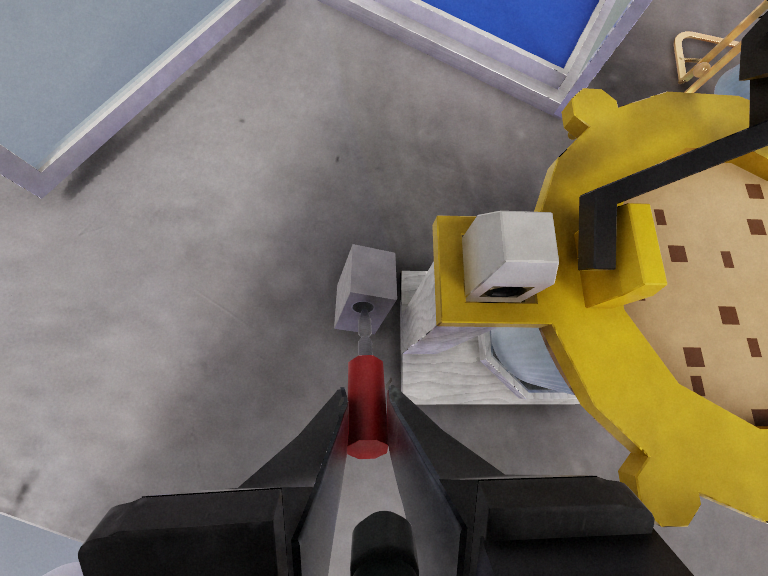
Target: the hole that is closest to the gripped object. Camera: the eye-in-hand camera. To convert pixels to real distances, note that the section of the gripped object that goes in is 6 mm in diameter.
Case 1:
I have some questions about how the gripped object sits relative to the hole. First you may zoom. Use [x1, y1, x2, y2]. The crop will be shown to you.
[330, 270, 430, 370]
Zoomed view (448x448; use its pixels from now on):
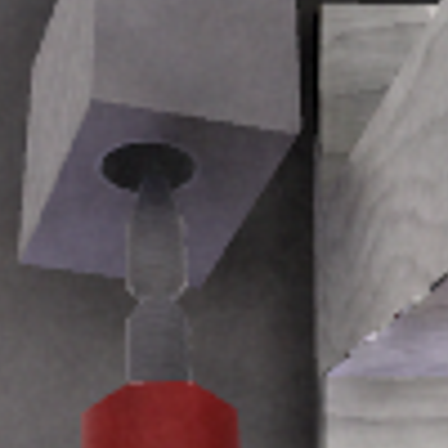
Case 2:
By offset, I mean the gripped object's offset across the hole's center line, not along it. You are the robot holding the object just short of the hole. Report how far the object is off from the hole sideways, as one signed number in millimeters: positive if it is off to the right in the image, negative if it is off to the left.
+0.7 mm
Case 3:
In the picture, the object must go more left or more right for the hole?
More left
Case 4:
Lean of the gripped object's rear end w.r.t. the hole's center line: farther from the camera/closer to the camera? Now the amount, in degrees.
closer, 14°
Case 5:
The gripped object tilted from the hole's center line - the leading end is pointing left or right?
left
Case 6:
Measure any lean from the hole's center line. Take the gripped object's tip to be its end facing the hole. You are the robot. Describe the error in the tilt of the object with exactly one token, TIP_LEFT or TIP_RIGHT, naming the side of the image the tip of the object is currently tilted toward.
TIP_LEFT
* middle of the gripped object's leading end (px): x=154, y=181
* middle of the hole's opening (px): x=147, y=168
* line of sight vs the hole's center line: 58°
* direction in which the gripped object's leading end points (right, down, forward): [-0.06, -0.66, 0.75]
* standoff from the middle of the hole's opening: 1.7 mm
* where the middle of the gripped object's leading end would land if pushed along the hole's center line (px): x=154, y=167
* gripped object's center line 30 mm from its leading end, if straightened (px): x=149, y=447
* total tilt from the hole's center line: 14°
